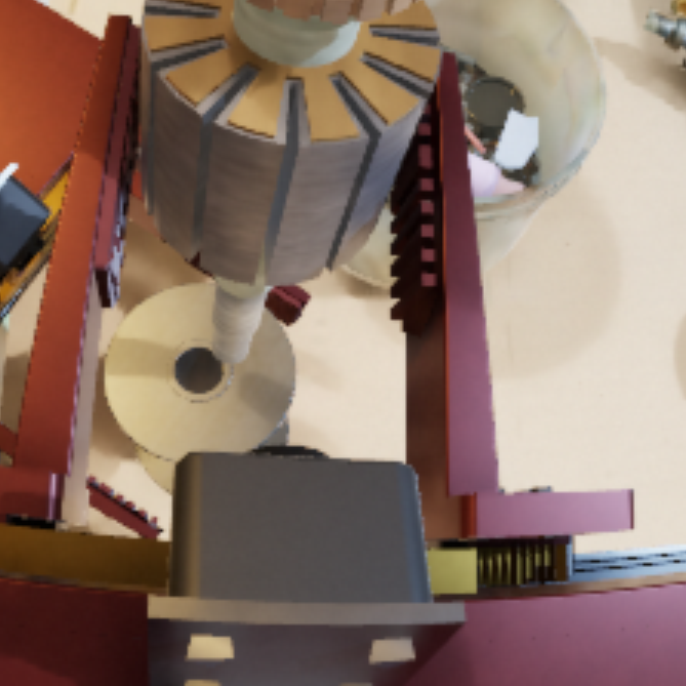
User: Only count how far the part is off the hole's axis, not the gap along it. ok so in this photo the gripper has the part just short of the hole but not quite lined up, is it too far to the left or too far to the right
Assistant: too far to the right
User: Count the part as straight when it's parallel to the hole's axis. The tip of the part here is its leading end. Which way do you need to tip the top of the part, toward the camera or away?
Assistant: toward
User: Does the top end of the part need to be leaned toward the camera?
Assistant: Yes
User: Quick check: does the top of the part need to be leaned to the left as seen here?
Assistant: Yes.
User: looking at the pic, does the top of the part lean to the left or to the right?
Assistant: right
